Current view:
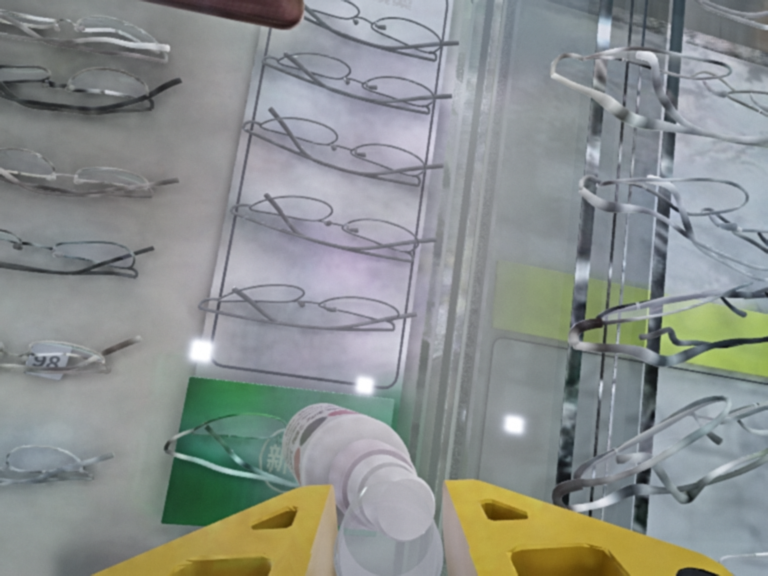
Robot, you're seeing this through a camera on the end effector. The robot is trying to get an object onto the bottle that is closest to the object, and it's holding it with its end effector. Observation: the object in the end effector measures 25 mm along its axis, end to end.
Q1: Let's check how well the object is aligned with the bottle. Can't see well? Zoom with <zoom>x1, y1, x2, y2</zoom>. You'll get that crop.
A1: <zoom>280, 346, 510, 576</zoom>
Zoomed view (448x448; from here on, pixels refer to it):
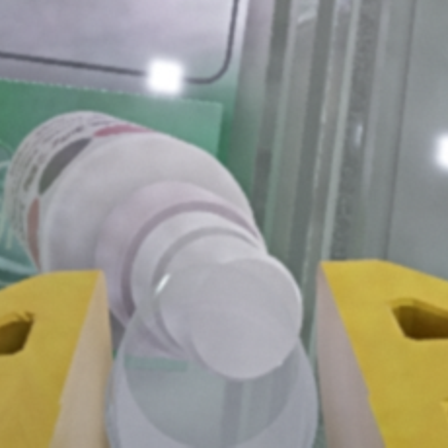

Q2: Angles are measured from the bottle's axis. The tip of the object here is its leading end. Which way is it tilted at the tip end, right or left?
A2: right

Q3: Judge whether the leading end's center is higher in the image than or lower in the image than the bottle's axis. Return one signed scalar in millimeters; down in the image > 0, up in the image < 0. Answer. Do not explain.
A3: 1.9

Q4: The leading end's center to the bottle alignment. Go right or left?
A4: Right

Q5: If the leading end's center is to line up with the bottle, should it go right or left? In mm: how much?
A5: Right, 4.9 mm

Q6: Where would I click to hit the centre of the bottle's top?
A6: (245, 317)

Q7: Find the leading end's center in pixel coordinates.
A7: (211, 354)

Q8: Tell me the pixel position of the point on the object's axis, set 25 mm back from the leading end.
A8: (211, 409)

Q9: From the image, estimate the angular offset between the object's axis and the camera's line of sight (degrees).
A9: 9°

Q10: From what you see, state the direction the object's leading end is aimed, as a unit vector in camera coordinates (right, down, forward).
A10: [0.01, 0.22, 0.98]
